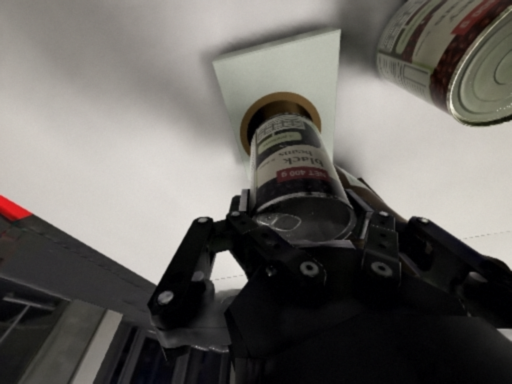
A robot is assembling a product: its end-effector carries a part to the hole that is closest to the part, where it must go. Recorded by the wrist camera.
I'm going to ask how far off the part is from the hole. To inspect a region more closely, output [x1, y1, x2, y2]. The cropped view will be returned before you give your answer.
[210, 80, 400, 270]
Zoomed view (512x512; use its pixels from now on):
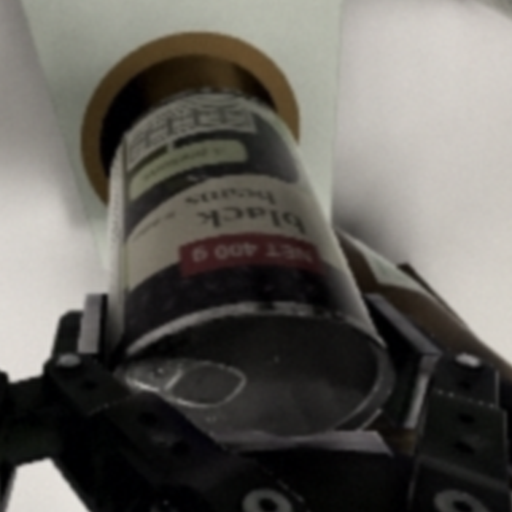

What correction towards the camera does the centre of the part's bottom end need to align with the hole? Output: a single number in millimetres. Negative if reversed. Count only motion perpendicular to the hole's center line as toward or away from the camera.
4.0

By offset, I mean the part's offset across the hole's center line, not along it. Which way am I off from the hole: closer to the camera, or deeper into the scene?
Deeper into the scene.

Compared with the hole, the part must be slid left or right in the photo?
Left

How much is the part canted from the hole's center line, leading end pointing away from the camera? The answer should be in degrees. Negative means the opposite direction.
-4.9

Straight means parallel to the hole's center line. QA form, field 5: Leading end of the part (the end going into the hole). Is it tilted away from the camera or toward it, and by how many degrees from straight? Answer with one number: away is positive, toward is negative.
-4.9°

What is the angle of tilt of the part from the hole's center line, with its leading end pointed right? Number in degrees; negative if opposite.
-0.1

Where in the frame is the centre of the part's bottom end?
(201, 174)

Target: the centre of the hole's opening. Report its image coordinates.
(188, 148)

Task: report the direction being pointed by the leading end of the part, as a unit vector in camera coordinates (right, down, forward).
[-0.01, -0.73, 0.68]

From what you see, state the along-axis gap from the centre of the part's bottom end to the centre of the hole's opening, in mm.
16.4

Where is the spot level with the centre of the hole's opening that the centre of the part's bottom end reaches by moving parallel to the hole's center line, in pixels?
(198, 155)
